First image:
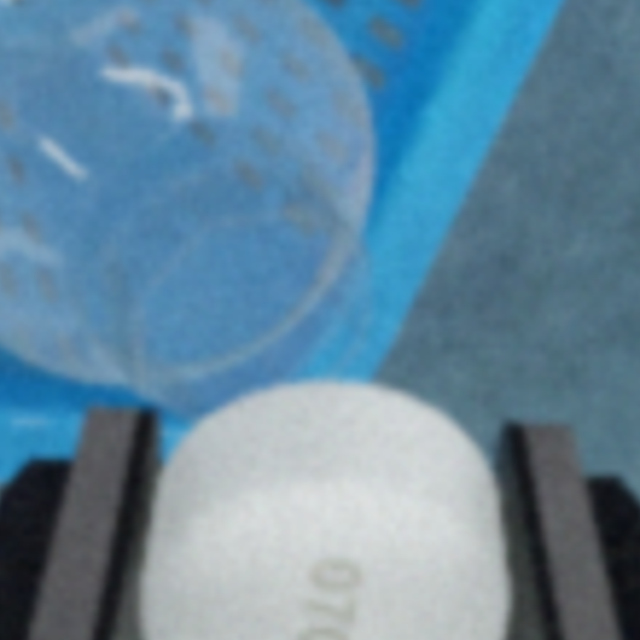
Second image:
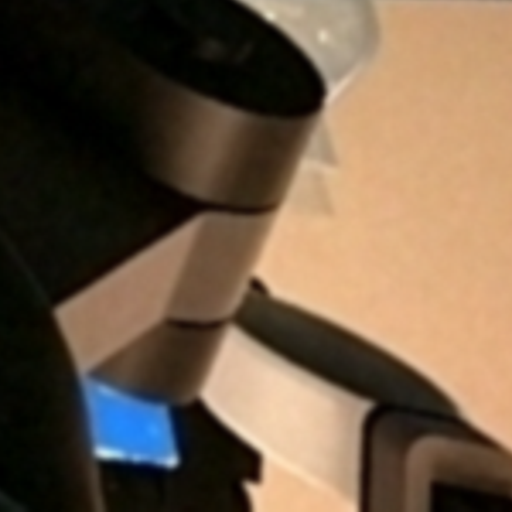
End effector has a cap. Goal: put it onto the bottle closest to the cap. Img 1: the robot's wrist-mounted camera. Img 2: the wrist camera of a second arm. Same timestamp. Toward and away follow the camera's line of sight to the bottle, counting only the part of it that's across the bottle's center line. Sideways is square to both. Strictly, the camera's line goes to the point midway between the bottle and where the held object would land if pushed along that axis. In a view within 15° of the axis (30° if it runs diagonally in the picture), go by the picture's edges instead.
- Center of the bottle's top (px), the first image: [257, 323]
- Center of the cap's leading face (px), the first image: [328, 507]
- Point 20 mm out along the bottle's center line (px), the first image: [329, 426]
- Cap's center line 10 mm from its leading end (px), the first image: [326, 576]
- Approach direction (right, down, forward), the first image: [-0.47, -0.54, 0.70]
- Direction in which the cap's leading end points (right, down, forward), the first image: [-0.07, -0.60, 0.80]
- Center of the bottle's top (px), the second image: [233, 199]
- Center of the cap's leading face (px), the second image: [325, 348]
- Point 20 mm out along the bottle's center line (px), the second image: [268, 332]
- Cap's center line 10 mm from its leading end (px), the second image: [323, 408]
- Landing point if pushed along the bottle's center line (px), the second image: [286, 212]
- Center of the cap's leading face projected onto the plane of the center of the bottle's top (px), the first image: [257, 398]

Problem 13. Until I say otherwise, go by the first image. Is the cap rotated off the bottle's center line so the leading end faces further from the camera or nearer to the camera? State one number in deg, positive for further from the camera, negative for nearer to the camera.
+10

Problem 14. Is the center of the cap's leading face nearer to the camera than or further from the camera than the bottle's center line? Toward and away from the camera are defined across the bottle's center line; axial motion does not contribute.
Further

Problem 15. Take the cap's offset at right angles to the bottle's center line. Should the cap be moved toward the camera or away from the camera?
toward the camera

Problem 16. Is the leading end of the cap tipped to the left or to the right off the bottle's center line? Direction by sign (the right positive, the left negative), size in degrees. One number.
+22

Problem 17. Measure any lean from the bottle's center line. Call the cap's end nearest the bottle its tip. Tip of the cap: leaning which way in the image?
Right

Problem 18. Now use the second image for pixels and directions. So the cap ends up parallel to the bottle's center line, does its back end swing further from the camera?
No

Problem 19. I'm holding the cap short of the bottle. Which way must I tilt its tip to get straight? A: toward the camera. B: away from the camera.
B
